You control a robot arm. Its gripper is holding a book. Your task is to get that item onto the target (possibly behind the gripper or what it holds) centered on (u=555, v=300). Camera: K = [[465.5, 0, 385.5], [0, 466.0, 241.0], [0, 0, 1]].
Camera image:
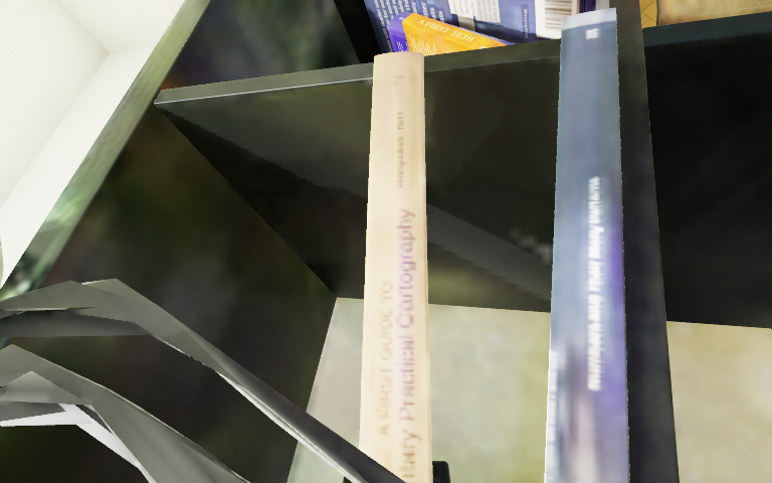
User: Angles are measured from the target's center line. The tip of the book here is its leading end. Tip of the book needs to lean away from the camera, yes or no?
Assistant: No
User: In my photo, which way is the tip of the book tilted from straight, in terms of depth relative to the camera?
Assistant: Away from the camera
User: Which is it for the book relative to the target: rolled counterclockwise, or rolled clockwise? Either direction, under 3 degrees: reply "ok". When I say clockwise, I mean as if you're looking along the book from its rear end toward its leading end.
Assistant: ok
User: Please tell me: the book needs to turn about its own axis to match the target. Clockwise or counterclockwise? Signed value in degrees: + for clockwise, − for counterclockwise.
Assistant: -1.3
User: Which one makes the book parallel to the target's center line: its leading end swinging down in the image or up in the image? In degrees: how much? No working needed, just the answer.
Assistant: down, 4.2 degrees
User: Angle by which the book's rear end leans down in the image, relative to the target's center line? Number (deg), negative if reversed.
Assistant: 4.2
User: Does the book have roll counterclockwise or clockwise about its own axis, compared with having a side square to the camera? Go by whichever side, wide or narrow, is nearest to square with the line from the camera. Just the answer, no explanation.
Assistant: counterclockwise
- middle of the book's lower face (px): [427, 313]
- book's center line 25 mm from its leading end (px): [385, 313]
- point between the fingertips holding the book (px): [397, 482]
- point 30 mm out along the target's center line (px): [500, 297]
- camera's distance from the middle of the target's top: 27.7 cm
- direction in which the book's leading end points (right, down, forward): [1.00, -0.01, -0.08]
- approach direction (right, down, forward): [0.93, 0.02, -0.36]
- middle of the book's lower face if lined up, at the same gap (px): [432, 293]
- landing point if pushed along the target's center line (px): [554, 323]
